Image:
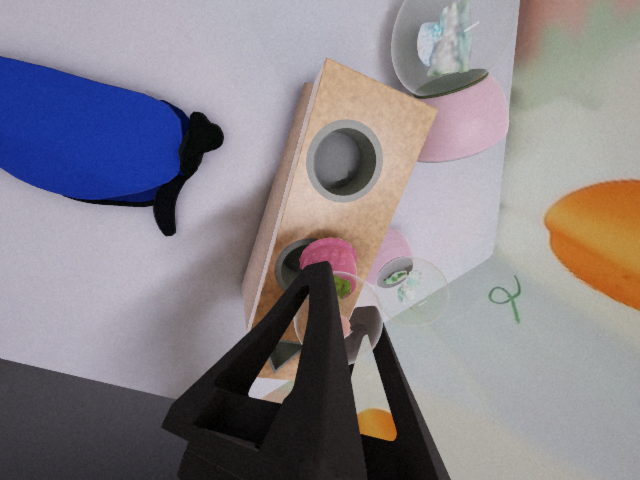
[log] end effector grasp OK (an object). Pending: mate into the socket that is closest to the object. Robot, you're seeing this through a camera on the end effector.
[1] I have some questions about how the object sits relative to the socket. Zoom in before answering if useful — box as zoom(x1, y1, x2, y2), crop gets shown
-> zoom(250, 170, 420, 340)
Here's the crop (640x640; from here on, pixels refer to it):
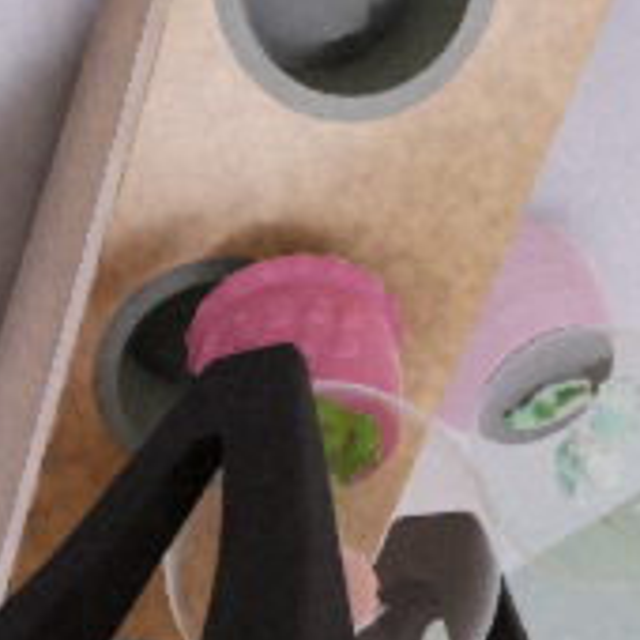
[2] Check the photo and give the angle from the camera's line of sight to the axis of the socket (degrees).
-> 29 degrees
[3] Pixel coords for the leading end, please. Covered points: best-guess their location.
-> (293, 334)
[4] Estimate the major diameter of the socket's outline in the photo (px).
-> 210 px
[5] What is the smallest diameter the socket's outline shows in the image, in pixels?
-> 185 px
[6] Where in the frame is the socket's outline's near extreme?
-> (190, 286)
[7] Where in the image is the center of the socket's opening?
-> (223, 377)
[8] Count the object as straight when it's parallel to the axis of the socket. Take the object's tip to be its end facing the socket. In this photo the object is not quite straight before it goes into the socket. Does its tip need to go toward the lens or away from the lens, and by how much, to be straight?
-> Away from the lens, 16°
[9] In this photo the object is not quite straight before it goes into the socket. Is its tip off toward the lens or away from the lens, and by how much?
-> Toward the lens, 16°
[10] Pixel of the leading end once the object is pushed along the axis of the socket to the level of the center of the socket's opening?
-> (286, 317)
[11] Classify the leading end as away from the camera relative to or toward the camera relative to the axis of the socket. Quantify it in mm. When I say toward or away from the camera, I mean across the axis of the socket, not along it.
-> Toward, 7.5 mm
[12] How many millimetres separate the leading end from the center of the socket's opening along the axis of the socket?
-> 7.1 mm
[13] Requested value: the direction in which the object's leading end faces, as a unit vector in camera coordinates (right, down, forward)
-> [-0.09, -0.62, 0.78]
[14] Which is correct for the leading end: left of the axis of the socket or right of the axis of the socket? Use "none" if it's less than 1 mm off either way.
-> Right
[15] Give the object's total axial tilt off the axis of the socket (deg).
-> 18 degrees
